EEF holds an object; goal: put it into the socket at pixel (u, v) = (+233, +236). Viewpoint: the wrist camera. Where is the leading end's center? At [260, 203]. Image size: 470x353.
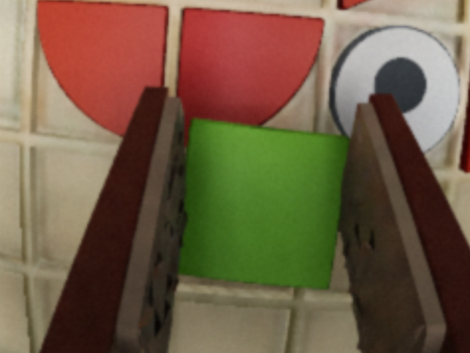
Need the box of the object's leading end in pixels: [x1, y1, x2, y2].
[175, 117, 345, 282]
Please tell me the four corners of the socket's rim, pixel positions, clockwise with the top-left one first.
[169, 163], [308, 175], [292, 300], [162, 289]
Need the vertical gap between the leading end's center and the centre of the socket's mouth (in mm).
10.4 mm
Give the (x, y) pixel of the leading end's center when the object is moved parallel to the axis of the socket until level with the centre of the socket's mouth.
[258, 186]
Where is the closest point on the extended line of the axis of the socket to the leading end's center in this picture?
[232, 258]
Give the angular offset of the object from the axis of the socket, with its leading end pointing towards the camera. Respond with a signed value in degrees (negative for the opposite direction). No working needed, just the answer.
-8
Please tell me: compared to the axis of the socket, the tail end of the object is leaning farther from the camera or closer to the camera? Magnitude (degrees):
closer, 8°
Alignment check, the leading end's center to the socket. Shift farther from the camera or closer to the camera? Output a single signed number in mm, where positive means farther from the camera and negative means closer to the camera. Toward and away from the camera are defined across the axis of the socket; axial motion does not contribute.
10.1
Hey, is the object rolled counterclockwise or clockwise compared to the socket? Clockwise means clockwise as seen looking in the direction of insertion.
clockwise
